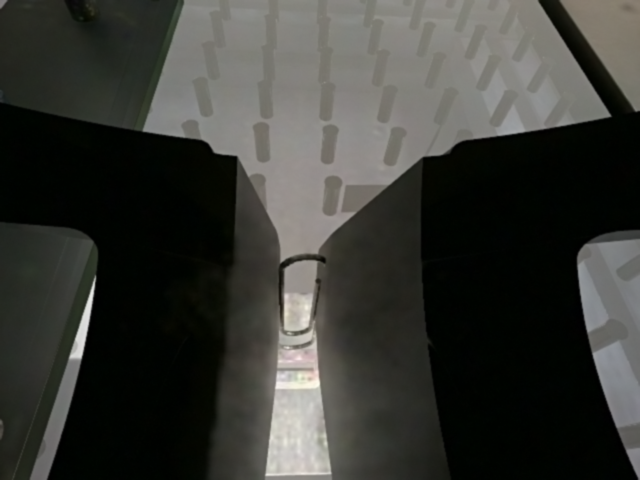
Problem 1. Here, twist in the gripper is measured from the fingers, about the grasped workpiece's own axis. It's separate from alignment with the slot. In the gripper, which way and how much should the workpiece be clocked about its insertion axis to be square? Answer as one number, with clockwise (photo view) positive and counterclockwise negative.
6°
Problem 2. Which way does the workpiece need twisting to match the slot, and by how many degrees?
Clockwise, 6°
